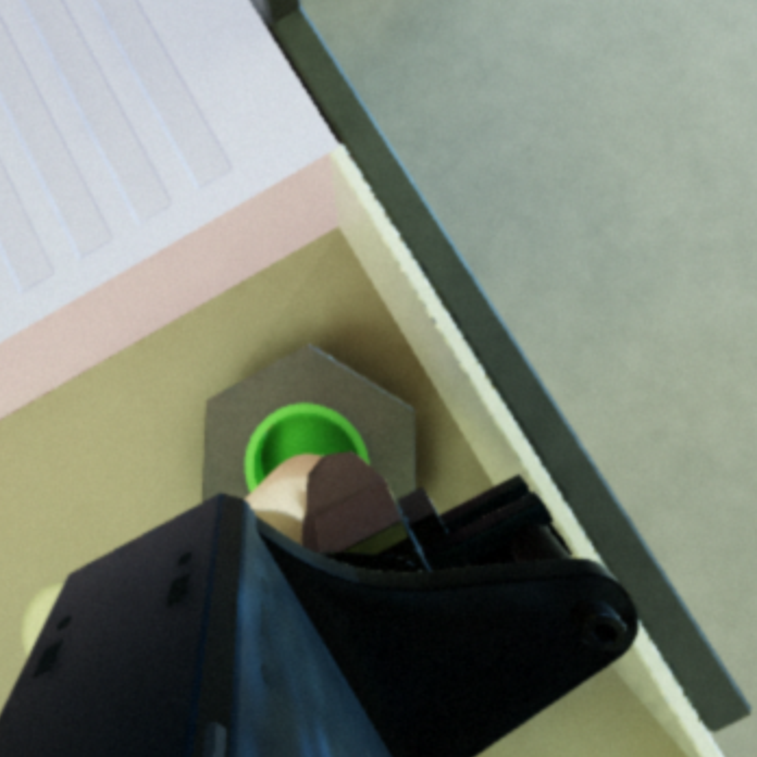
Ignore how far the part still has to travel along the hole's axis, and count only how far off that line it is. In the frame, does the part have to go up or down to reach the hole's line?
It has to go up in the frame.
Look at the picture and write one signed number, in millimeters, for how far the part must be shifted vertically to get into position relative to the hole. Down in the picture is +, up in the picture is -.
-10.0 mm
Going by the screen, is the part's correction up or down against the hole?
The correction is up on the screen.
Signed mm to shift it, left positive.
1.2 mm
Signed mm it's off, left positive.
-1.2 mm
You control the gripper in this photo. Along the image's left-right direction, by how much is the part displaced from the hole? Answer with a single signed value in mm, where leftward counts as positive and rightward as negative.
-1.2 mm
